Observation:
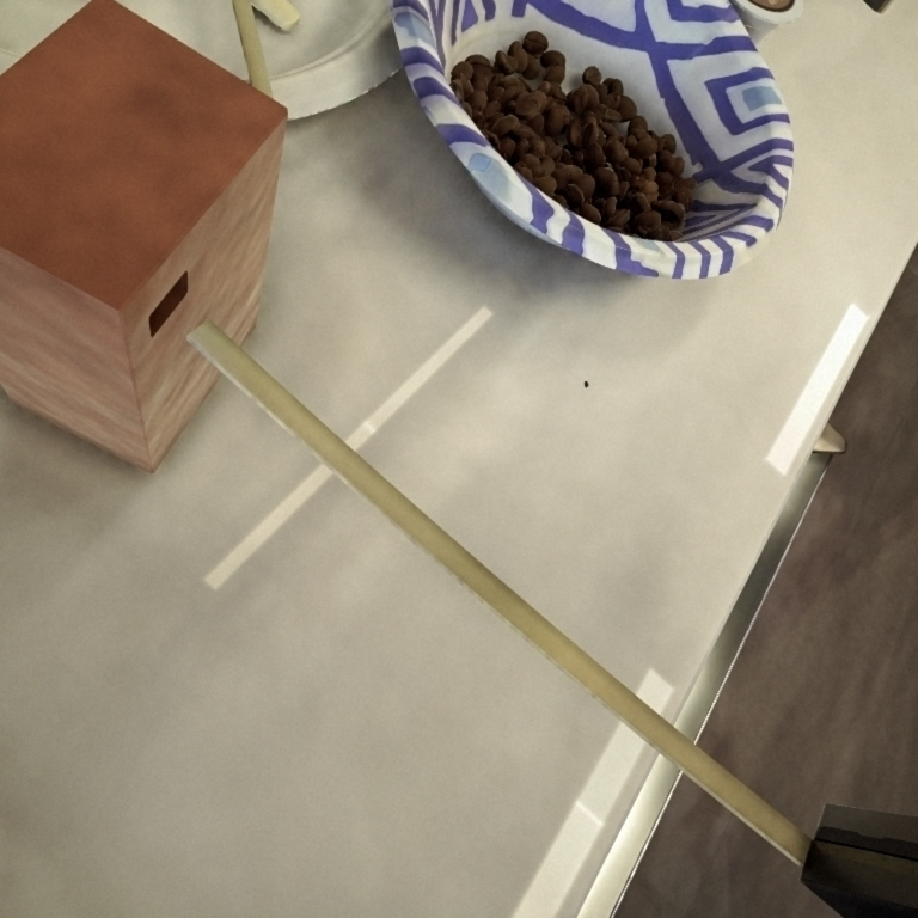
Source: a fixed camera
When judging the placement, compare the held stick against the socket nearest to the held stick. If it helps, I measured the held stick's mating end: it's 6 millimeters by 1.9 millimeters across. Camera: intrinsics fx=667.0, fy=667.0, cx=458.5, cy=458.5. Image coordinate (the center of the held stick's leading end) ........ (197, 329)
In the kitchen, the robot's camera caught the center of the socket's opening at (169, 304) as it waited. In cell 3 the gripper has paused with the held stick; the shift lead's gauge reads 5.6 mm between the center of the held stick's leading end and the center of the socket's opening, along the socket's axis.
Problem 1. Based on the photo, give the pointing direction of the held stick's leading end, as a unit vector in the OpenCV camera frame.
[-0.76, -0.64, -0.06]
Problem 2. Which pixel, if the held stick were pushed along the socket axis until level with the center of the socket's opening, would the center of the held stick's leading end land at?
(168, 312)
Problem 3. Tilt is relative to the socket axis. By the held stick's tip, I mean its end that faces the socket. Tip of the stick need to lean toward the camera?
Yes
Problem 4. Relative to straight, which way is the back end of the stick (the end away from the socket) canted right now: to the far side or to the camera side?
Camera side
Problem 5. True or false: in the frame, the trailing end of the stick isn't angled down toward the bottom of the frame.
False
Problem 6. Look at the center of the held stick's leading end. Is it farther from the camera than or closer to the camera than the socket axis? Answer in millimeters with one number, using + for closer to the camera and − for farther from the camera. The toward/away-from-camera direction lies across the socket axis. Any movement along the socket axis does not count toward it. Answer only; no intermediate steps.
-1.7
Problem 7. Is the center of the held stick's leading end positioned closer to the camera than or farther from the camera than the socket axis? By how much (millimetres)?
farther, 1.7 mm
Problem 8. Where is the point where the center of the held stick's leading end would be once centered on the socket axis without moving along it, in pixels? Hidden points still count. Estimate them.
(199, 320)
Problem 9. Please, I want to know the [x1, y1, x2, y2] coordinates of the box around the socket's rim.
[148, 268, 188, 339]
